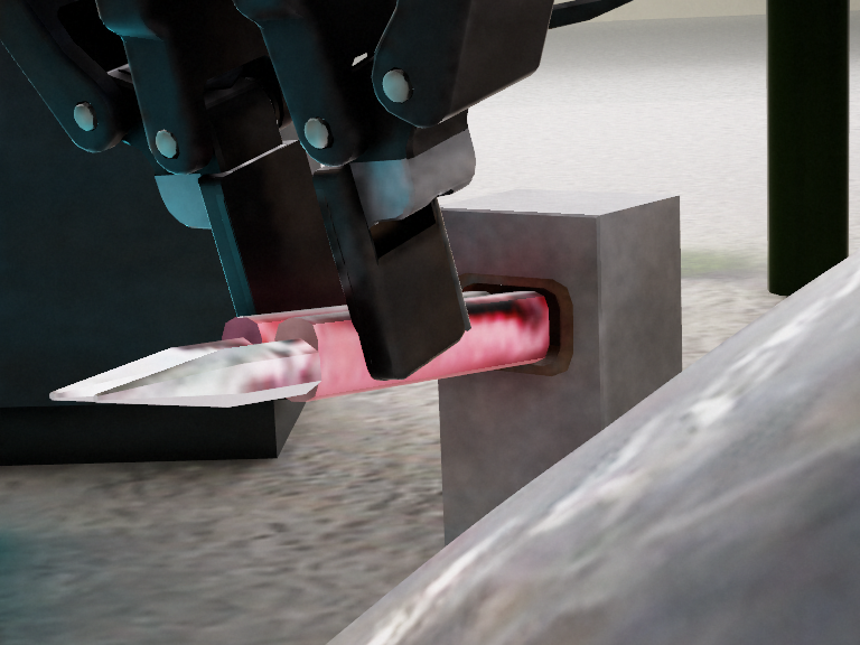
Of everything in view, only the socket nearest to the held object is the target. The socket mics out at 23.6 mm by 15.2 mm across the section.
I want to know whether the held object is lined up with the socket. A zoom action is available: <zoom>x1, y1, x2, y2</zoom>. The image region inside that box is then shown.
<zoom>150, 120, 610, 580</zoom>
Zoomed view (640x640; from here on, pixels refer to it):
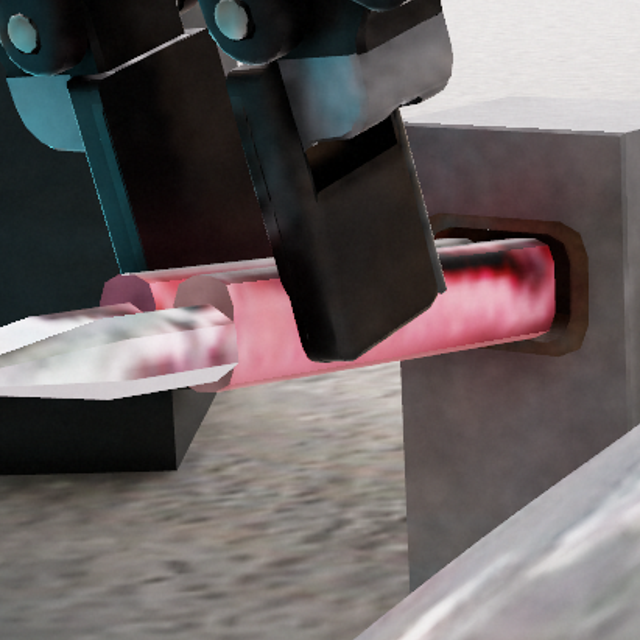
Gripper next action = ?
Swing the held object's back end 6° down in the image and 2° closer to the camera, pivoting on its leading end. Roll it 4° clockwise, as seen from its back end. Then slide it straight in.
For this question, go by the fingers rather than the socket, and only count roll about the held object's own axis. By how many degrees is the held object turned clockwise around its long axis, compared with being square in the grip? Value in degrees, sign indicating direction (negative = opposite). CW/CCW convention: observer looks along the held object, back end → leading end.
0
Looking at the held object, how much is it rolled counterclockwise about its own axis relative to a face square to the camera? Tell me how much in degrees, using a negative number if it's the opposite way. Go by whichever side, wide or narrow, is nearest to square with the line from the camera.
-7
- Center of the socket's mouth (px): [498, 284]
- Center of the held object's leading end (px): [492, 287]
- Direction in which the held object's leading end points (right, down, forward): [0.64, -0.09, 0.76]
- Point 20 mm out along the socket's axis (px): [415, 310]
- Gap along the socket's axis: 1.9 mm
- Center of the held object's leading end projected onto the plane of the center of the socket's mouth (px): [500, 284]
